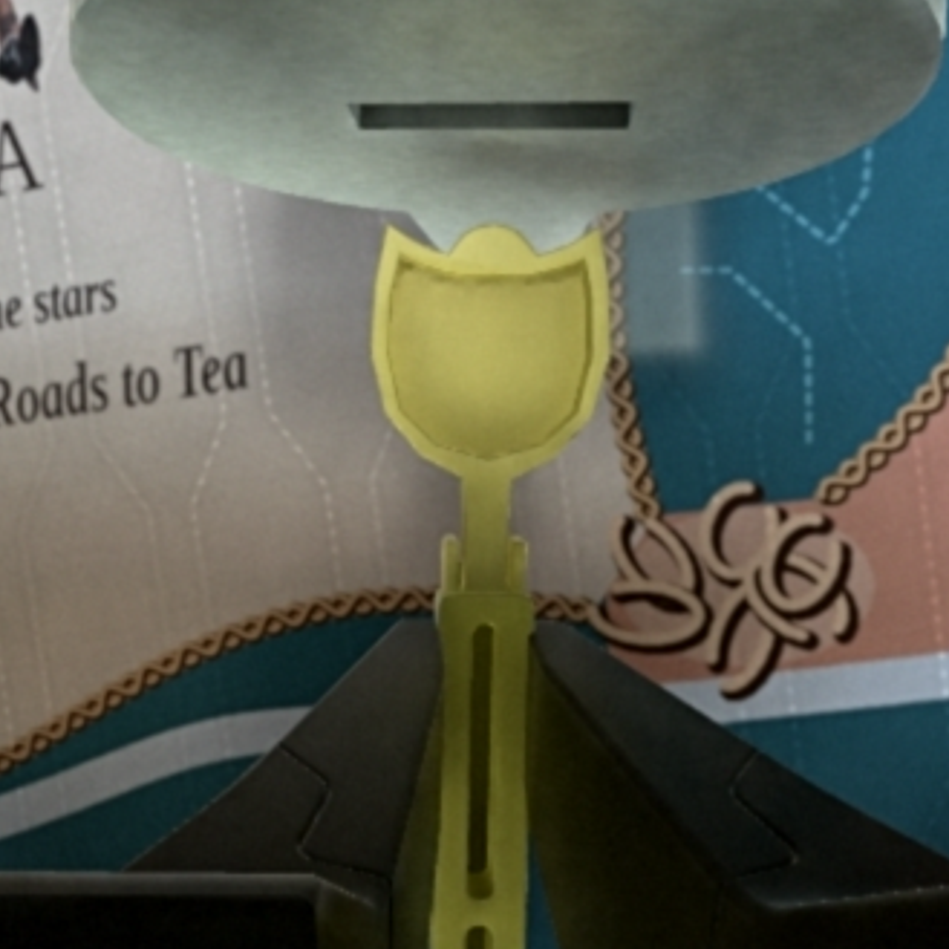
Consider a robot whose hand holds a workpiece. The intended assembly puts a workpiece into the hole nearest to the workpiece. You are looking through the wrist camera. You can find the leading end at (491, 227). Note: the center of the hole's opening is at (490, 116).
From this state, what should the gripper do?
Tilt the workpiece's rear end 4.1° toward the viewer, pivoting on its leading end. Roll it 8.5° anticlockwise, as seen from its rear end. Move the workpiece 4.7 mm toward the viewer. Then push it straight in.
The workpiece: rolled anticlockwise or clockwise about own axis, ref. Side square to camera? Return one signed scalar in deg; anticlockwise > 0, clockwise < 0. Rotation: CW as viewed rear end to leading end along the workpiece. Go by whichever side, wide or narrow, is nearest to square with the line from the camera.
-6.1
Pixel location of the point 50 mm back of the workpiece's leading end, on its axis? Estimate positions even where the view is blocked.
(479, 732)
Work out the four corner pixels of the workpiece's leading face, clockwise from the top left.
(383, 221), (603, 225), (593, 232), (383, 229)
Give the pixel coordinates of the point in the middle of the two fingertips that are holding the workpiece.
(468, 668)
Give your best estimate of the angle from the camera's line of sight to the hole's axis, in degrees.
71.1°
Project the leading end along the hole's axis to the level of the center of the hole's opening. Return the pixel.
(495, 133)
